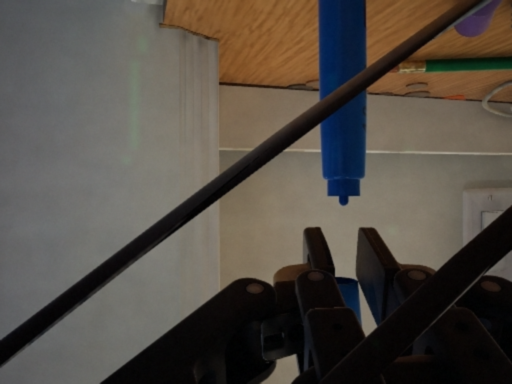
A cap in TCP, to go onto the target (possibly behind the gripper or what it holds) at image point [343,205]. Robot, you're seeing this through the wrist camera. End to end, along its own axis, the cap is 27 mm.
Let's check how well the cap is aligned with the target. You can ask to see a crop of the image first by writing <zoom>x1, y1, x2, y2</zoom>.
<zoom>270, 170, 390, 290</zoom>
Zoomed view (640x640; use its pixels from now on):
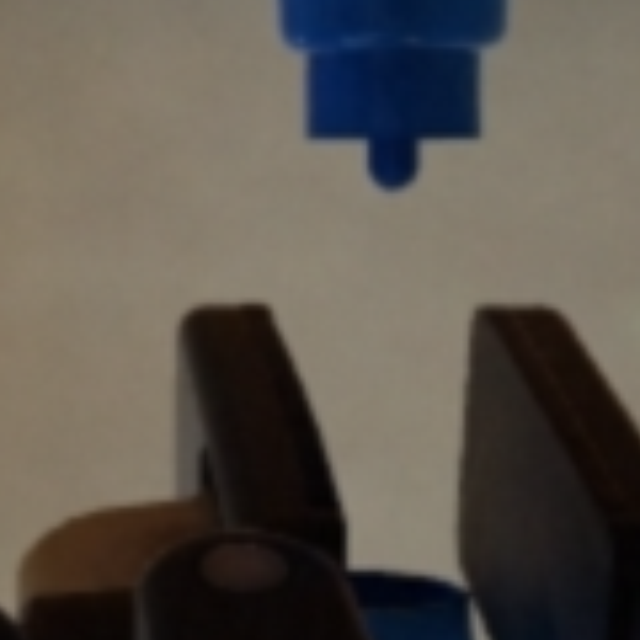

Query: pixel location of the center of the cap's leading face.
(369, 589)

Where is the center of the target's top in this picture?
(393, 187)

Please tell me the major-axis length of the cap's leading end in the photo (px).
201 px

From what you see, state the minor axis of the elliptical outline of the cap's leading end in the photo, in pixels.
41 px

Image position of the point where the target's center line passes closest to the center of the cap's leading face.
(397, 600)

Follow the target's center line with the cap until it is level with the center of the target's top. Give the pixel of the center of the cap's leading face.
(366, 186)

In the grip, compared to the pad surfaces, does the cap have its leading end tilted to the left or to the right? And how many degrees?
Hard to tell from this view: probably between 24.0° left and 16.0° right. A closer look or another angle would help.

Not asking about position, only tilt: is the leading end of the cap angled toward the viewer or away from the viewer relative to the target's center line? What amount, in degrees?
toward, 0.3°

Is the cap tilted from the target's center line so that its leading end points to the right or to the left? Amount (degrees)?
right, 0.1°

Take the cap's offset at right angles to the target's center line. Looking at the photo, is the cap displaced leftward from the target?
Yes

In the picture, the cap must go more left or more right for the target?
More right

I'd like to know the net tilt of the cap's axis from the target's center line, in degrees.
0.3°
